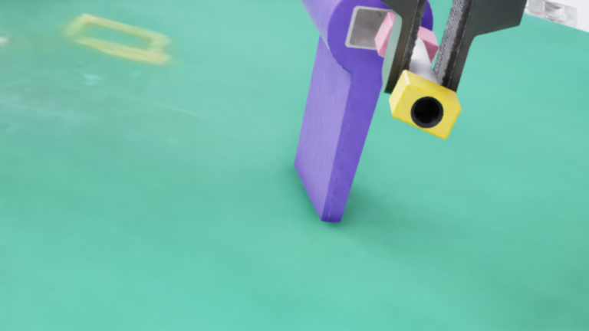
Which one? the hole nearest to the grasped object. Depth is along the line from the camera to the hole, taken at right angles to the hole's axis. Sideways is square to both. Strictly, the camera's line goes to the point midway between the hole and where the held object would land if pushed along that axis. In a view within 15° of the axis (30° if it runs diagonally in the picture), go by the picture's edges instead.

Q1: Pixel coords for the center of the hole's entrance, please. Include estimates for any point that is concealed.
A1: [381, 29]
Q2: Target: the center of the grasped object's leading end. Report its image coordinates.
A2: [404, 36]
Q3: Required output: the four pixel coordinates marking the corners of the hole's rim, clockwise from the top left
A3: [357, 8], [413, 14], [404, 50], [348, 44]
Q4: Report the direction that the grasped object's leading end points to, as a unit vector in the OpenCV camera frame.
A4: [-0.02, -0.30, 0.95]
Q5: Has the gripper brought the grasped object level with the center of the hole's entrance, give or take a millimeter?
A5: No
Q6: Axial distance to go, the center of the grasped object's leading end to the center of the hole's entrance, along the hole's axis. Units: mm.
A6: 8 mm
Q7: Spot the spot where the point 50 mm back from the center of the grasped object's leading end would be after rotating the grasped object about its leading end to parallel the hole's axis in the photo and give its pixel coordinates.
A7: [455, 110]
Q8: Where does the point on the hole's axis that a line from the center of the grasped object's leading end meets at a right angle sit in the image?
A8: [388, 40]
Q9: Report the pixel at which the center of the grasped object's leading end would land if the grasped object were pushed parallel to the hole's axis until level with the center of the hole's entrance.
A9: [397, 25]
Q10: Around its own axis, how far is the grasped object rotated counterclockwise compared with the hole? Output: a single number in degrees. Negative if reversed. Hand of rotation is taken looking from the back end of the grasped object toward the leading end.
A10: -14
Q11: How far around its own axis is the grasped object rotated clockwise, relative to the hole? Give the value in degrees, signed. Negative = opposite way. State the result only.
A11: 14
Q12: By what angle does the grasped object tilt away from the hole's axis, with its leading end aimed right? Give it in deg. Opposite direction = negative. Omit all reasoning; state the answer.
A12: 4
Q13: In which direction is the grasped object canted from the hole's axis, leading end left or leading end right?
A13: Right
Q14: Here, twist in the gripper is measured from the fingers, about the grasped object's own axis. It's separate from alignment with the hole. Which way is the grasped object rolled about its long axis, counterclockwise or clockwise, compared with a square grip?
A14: Clockwise
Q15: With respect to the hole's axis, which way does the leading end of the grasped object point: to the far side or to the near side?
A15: Far side
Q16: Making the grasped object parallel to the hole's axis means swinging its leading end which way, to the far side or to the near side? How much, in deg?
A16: Near side, 17 deg
